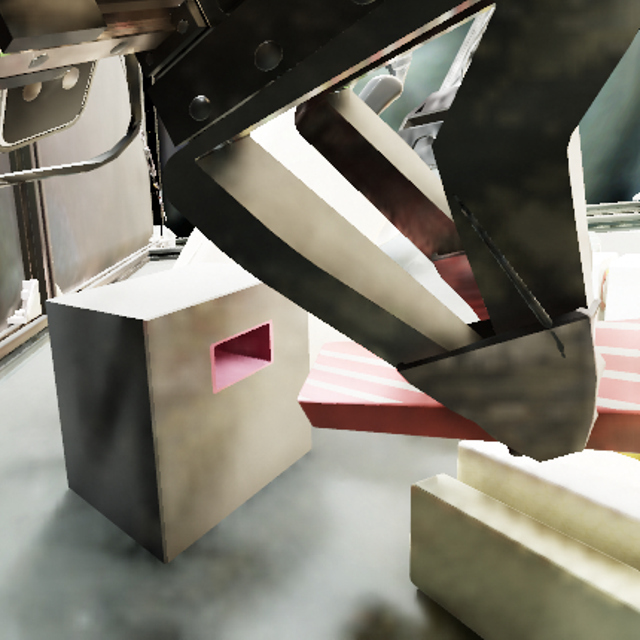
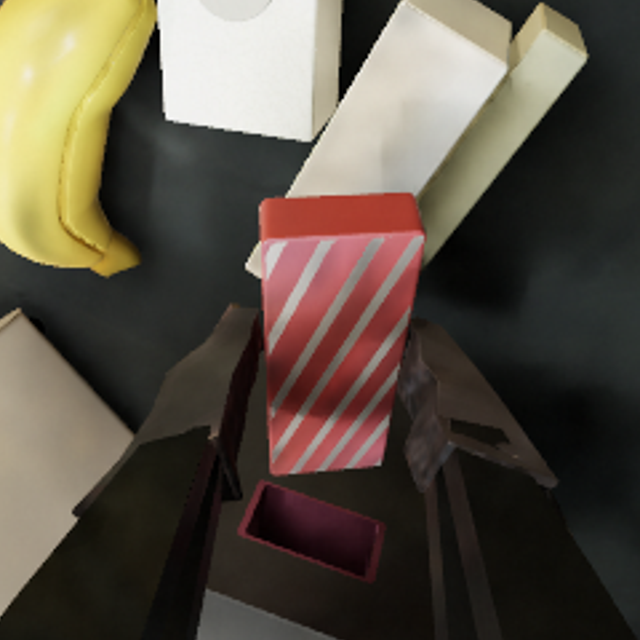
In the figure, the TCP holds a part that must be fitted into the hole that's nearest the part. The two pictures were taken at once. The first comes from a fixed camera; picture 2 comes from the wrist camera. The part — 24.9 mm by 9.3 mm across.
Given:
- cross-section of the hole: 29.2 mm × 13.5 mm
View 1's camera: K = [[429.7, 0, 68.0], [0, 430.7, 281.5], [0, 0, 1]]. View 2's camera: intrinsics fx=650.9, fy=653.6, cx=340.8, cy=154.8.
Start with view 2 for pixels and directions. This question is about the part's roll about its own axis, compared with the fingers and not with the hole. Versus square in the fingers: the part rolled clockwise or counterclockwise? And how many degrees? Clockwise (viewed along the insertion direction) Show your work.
Across its leading end, its midline runs from (269, 456) to (379, 446)
Square in the fingers, that would run from (270, 448) to (379, 453)
So it's rolled about 8° counterclockwise
=> counterclockwise, 8°
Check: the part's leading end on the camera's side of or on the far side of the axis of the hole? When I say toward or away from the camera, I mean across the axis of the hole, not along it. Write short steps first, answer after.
View 2: leading end at (325, 451), hole at (313, 528)
View 1: leading end at (317, 382), hole at (244, 354)
Let g be the gap along the axis, d the offset away from view 2's camera, and s the offset to the right in view 2
s ≈ -1.1 mm
In view 2 it looks 15.3 mm out along the axis: 0.57 g + 0.82 d = 15.3
In view 1 it looks 19.4 mm out along the axis: 0.85 g + 0.25 d - 0.46 s = 19.4
Solving: g = 21.0 mm, d = 4.0 mm
=> far side
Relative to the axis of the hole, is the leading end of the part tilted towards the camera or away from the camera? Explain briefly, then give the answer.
If it were straight, the part would be seen about 40° from end-on
It's seen about 26° from end-on
Its rear end leans 40 - 26 = 14° towards the camera, so its leading end points away from the camera
=> away
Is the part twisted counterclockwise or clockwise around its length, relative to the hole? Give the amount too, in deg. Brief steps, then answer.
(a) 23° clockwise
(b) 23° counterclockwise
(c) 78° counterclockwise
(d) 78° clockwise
Across its leading end, its midline runs from (269, 456) to (379, 446)
Matched to the hole, that would run from (273, 434) to (378, 467)
So it's rolled about 23° counterclockwise
=> b
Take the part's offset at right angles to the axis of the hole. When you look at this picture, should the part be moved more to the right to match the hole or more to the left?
right
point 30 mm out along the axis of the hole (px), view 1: (351, 378)
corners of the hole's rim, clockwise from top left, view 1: (213, 346), (269, 322), (271, 361), (216, 390)
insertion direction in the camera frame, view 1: [-0.57, -0.07, 0.82]
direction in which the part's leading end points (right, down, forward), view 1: [-0.55, 0.19, 0.81]
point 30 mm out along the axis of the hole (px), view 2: (332, 439)
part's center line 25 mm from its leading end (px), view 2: (329, 391)
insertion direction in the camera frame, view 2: [-0.16, 0.89, 0.43]
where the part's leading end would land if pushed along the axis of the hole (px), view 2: (312, 511)
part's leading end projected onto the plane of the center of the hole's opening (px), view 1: (247, 365)
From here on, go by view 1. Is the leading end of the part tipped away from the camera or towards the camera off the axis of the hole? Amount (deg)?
away, 4°
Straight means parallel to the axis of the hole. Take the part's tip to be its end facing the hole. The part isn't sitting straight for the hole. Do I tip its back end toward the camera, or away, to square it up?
Away
